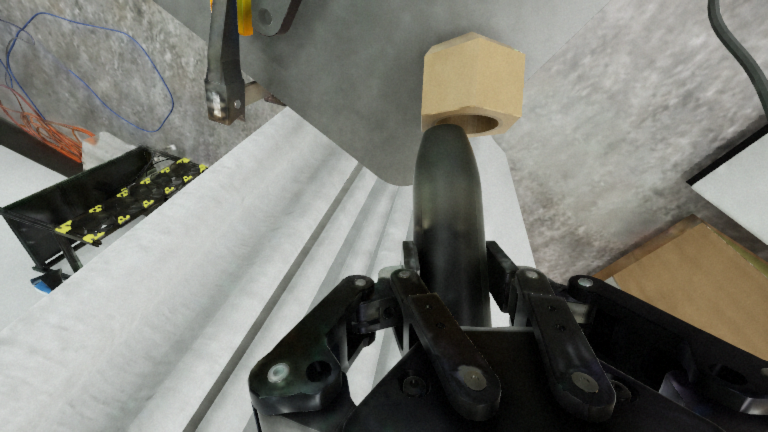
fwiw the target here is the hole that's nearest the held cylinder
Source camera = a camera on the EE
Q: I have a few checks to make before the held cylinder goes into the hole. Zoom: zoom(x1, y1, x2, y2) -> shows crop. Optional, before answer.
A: zoom(310, 80, 600, 370)
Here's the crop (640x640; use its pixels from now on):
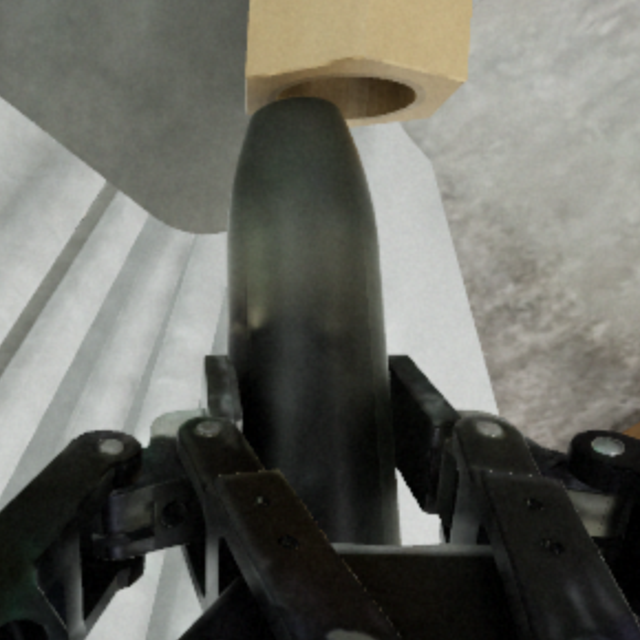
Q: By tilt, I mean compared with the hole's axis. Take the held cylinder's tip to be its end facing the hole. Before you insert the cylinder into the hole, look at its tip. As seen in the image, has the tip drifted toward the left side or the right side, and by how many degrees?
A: The left side, 6 degrees
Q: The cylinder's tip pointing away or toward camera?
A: away
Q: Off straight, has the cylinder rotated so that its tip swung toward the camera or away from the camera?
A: Away from the camera
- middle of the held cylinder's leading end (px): [294, 116]
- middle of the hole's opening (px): [344, 100]
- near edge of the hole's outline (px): [348, 76]
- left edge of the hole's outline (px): [276, 101]
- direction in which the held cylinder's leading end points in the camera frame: [0.00, -0.98, 0.21]
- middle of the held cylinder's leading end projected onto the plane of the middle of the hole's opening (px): [295, 97]
